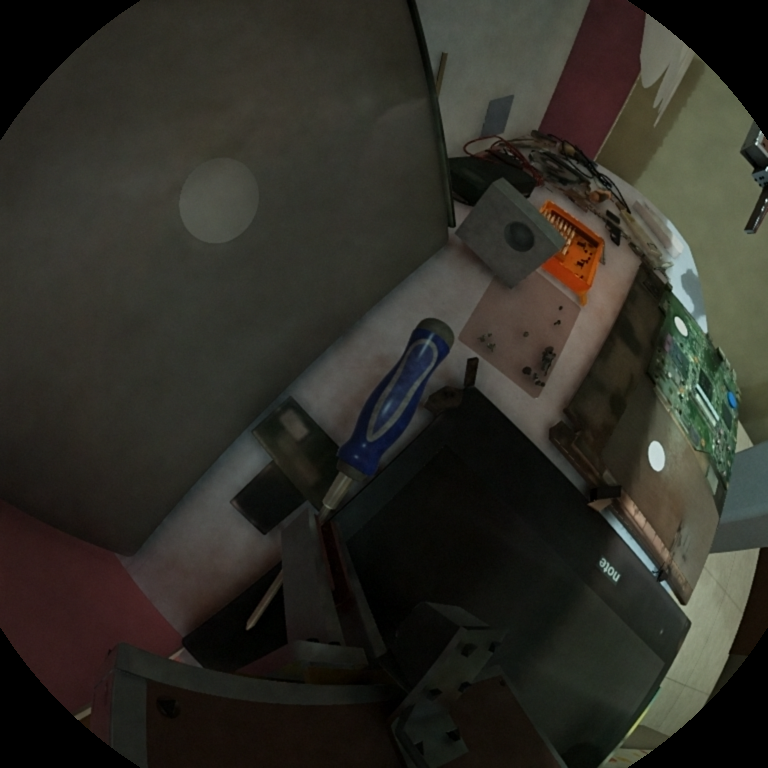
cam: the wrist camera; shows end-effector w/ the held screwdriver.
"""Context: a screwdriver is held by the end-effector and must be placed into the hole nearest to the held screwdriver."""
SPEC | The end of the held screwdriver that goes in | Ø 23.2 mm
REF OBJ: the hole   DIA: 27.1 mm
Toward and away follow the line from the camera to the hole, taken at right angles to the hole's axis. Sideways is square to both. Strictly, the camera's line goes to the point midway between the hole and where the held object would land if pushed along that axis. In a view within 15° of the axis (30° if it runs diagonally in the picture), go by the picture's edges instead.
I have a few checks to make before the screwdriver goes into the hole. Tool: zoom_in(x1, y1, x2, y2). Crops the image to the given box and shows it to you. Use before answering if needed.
zoom_in(250, 110, 590, 450)
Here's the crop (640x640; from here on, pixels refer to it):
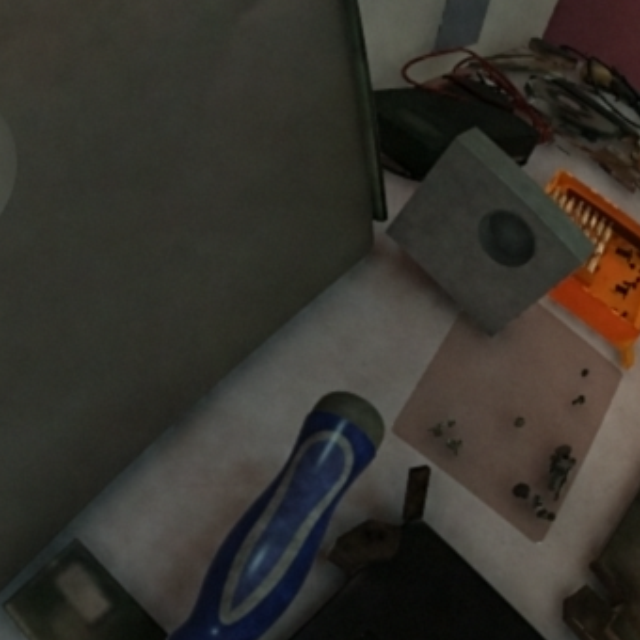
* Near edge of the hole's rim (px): [524, 220]
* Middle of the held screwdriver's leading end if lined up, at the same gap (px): [345, 393]
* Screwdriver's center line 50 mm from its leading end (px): [272, 546]
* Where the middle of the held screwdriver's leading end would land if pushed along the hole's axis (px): [516, 247]
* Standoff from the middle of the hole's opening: 123 mm

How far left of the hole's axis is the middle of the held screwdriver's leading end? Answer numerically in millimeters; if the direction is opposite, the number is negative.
-6
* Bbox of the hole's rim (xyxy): [477, 209, 535, 266]
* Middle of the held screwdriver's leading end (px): [359, 406]
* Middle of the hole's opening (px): [506, 238]

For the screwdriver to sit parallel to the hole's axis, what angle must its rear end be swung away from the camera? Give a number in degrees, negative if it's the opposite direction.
-6

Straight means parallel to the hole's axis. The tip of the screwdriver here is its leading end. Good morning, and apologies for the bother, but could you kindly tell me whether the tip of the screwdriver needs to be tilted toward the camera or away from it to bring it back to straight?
Away

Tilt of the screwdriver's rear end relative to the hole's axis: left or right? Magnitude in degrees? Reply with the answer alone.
Right, 12°

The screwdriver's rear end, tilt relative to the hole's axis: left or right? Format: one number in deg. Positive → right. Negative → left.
12
